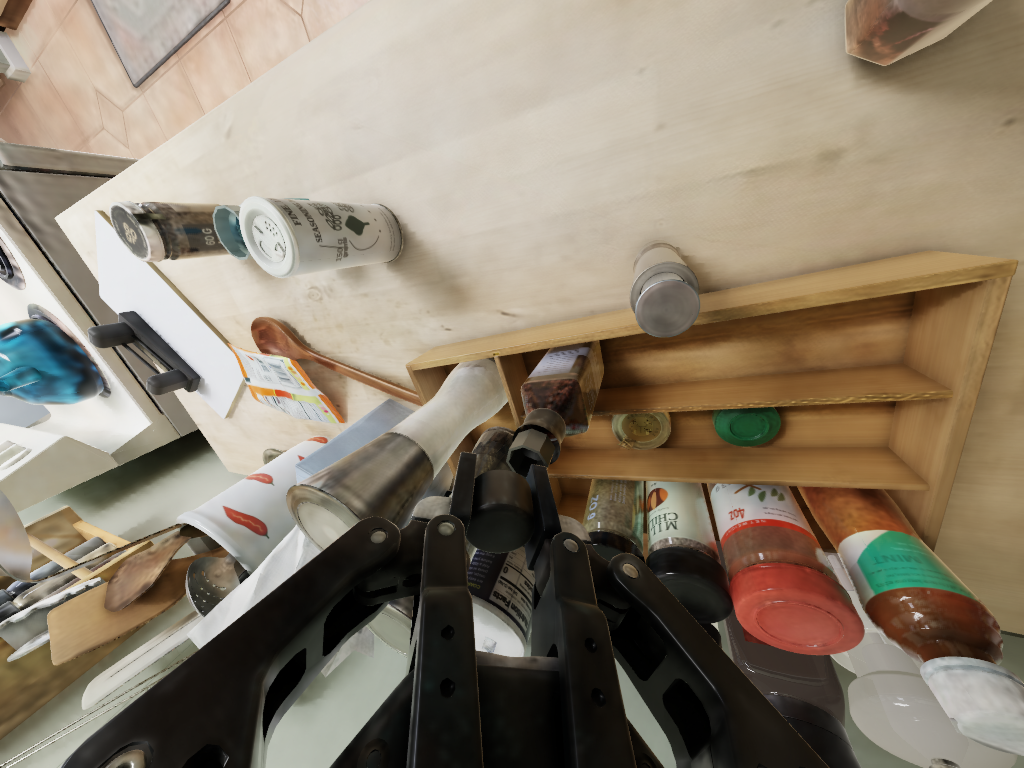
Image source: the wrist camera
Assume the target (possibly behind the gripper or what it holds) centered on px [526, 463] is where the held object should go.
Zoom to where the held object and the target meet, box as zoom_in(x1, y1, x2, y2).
zoom_in(390, 370, 560, 540)
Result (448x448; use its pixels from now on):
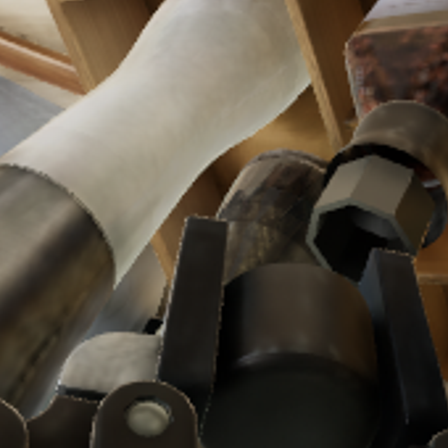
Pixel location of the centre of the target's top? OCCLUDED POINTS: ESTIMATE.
[359, 246]
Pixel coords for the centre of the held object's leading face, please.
[288, 325]
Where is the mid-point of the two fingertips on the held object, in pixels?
[286, 276]
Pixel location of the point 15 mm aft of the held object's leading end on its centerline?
[288, 405]
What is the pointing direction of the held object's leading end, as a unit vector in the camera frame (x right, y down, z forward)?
[-0.03, -0.46, 0.89]
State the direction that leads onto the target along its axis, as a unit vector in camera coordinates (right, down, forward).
[0.36, -0.43, 0.83]
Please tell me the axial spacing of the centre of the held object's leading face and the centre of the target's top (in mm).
24.8 mm
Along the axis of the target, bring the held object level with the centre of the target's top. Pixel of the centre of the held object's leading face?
[340, 228]
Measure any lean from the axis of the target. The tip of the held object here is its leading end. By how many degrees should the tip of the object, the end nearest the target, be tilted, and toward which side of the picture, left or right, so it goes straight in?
22° to the right
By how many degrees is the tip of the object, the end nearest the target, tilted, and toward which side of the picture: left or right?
22° to the left
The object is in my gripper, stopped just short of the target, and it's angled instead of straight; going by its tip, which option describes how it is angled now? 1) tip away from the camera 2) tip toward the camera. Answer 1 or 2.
1
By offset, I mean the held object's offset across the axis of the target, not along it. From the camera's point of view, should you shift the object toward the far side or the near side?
The far side
